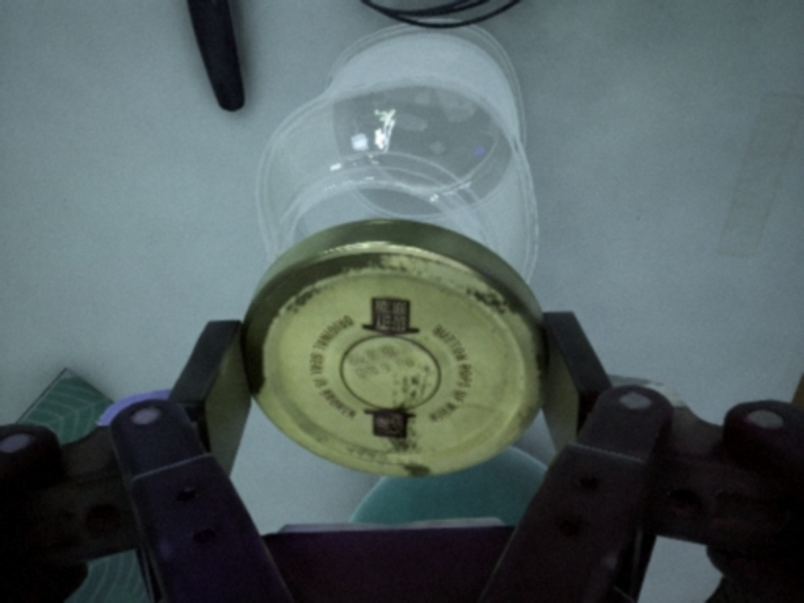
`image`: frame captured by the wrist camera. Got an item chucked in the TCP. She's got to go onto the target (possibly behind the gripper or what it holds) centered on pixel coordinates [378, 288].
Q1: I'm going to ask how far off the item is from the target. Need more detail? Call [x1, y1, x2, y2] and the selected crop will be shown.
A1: [270, 20, 760, 510]
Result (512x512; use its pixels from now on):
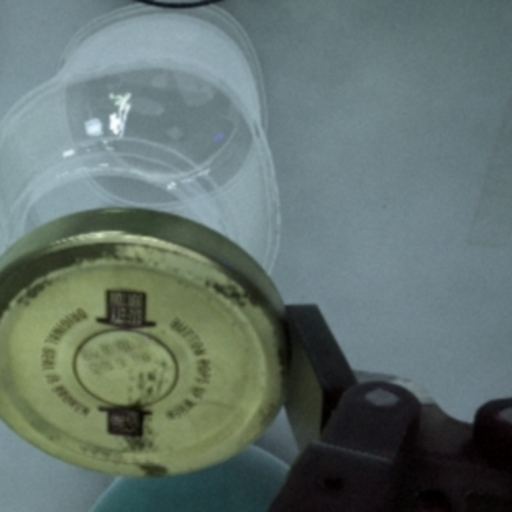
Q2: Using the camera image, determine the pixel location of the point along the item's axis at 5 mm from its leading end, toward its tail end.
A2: x=129, y=357
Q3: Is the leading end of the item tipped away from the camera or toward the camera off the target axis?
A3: toward
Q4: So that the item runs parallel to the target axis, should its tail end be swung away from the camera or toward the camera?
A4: toward
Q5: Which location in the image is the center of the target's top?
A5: x=113, y=279
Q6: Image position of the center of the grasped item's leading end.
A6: x=131, y=341
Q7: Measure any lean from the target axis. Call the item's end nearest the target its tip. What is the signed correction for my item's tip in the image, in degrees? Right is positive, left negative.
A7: 2°
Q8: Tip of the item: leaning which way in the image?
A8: Left
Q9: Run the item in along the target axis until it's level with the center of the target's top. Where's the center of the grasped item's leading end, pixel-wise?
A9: x=143, y=284
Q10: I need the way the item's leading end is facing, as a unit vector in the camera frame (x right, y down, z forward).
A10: [0.10, -0.60, 0.80]
